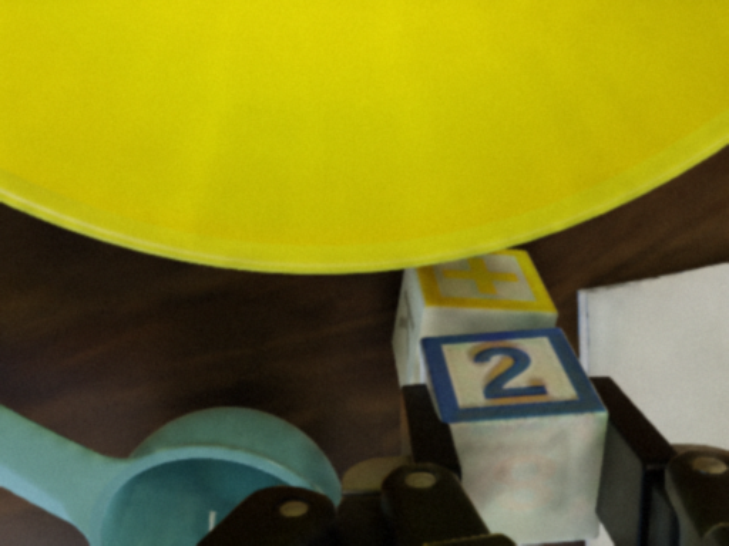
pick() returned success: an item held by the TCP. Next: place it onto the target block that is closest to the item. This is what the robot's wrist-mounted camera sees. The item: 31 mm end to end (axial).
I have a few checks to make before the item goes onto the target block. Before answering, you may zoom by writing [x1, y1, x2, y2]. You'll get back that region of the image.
[320, 186, 680, 546]
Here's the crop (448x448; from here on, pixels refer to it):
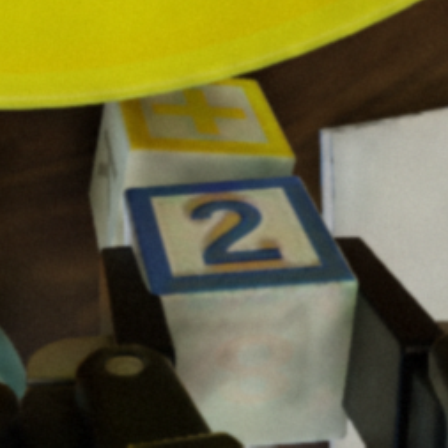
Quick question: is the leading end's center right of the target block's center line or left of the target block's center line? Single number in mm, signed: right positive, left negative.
0
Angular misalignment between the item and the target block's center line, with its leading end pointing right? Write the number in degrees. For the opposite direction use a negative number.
0
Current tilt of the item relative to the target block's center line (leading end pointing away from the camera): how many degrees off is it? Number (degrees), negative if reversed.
+5
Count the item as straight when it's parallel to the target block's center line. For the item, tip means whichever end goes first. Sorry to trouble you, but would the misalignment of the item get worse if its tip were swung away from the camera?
Yes
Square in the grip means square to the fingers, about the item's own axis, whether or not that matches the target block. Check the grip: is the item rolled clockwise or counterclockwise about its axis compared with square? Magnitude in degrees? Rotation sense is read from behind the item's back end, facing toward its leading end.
counterclockwise, 3°
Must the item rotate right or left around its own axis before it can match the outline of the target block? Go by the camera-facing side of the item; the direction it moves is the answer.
right
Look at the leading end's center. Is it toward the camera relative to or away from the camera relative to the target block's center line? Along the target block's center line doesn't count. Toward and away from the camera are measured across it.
away
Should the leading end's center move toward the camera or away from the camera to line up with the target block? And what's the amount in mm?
toward, 2 mm
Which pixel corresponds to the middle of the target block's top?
[198, 223]
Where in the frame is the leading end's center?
[211, 254]
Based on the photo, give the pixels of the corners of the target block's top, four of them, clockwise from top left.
[128, 148], [298, 157], [261, 290], [103, 285]
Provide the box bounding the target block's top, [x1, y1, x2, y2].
[103, 148, 298, 290]
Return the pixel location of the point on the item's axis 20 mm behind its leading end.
[235, 327]
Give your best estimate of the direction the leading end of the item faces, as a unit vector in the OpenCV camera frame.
[-0.05, -0.44, 0.90]
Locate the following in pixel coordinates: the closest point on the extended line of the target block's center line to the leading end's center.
[205, 245]
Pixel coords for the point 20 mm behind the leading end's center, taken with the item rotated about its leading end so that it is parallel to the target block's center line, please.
[238, 335]
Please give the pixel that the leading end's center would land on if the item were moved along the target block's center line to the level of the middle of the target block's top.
[203, 231]
